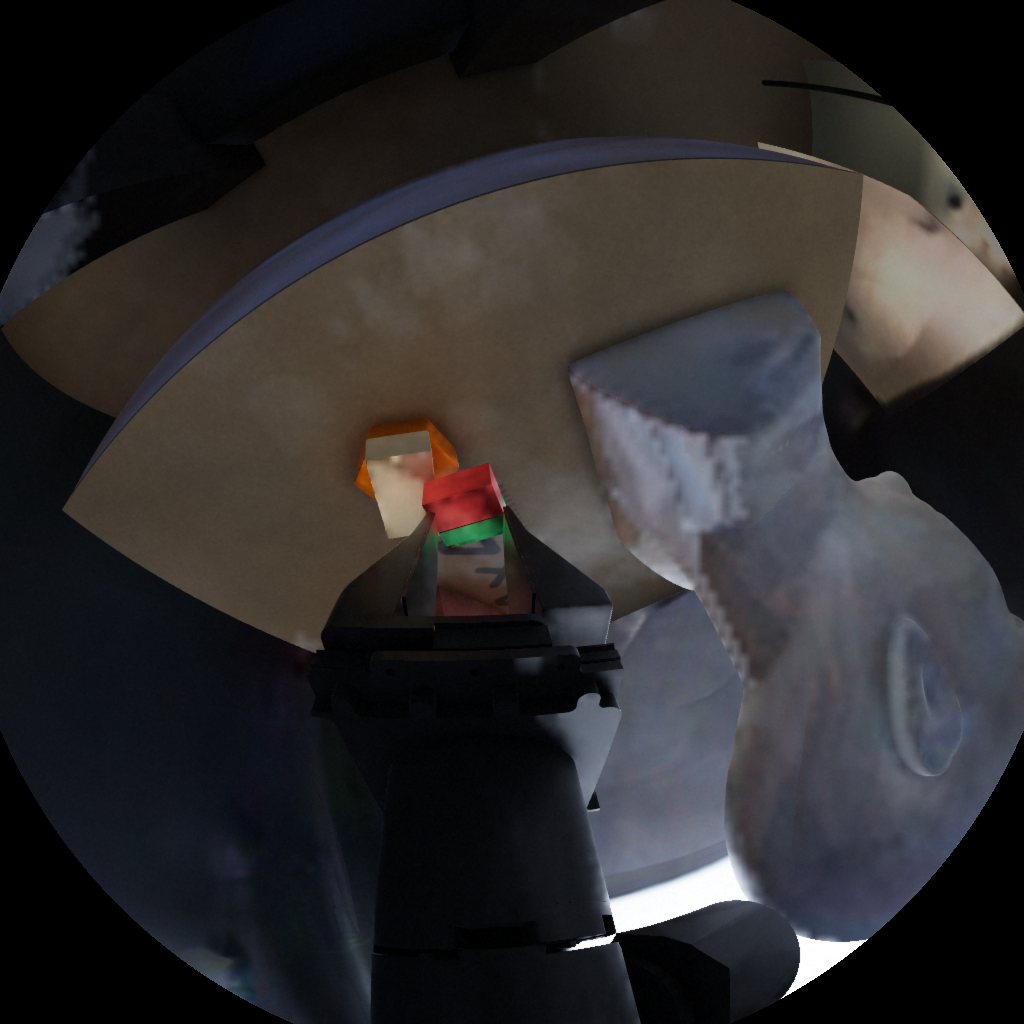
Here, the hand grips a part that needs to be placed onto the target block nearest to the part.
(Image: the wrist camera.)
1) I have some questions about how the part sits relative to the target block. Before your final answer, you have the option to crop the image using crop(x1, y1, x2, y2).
crop(270, 320, 600, 650)
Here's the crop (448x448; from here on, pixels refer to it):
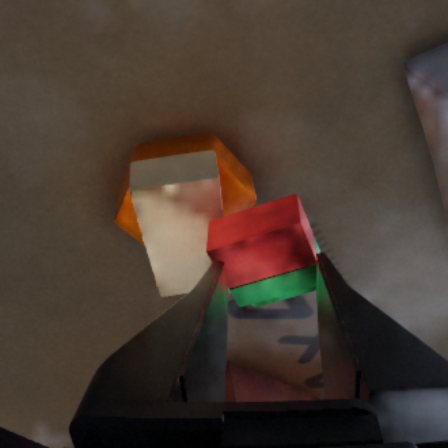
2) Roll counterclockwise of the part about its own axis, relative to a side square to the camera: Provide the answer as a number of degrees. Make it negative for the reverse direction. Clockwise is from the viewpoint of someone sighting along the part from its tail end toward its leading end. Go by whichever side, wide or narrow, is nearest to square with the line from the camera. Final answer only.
18
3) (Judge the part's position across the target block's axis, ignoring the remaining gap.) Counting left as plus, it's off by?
-28.1 mm
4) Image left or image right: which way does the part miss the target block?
Image right
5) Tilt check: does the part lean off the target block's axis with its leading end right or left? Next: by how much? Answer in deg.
8 degrees right
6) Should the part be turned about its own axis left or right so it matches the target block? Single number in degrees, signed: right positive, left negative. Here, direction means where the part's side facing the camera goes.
18
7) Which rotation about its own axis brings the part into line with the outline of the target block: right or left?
right
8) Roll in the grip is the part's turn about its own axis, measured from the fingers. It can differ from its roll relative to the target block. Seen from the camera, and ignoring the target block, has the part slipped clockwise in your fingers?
No
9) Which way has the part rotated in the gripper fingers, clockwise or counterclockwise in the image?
Counterclockwise
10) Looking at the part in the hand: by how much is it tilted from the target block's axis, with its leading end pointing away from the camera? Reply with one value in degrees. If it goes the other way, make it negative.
10
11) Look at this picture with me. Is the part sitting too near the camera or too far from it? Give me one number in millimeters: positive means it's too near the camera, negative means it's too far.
+2.2 mm
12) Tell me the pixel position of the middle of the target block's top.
[185, 244]
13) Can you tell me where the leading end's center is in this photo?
[266, 237]
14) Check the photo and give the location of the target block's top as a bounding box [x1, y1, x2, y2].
[128, 177, 232, 298]
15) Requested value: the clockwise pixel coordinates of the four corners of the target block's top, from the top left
[128, 191], [220, 177], [232, 287], [160, 298]
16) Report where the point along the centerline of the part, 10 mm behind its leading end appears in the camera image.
[267, 256]
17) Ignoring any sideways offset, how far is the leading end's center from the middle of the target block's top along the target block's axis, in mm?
4.6 mm
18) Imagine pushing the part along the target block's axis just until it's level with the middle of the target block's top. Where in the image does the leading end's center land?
[263, 227]
